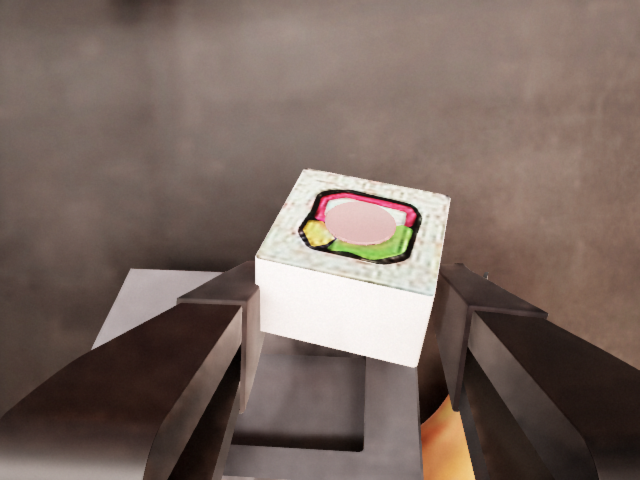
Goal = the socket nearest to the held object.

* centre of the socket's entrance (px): [291, 380]
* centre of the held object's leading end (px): [351, 294]
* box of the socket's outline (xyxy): [200, 321, 366, 452]
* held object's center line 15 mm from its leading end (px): [357, 246]
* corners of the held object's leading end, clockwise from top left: [300, 234], [435, 263], [416, 371], [253, 331]
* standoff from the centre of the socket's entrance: 0.0259 m
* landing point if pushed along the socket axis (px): [350, 365]

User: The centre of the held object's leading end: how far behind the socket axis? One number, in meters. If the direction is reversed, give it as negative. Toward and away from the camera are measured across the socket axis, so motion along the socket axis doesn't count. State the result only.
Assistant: 0.0045

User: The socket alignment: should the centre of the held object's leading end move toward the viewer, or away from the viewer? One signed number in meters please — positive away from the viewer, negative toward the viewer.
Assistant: -0.0045

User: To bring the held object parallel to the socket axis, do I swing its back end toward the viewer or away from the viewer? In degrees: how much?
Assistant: 0 degrees

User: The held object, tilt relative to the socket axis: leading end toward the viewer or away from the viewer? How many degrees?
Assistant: 0 degrees

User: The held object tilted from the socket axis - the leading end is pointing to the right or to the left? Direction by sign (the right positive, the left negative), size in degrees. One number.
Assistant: -5

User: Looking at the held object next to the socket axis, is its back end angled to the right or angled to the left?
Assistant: right

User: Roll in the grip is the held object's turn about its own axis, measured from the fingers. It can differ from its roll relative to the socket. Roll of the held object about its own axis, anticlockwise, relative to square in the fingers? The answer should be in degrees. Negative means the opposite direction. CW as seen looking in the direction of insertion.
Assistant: -12

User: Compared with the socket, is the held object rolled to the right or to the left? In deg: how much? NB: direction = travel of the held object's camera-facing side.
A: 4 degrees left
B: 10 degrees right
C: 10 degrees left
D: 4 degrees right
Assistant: C
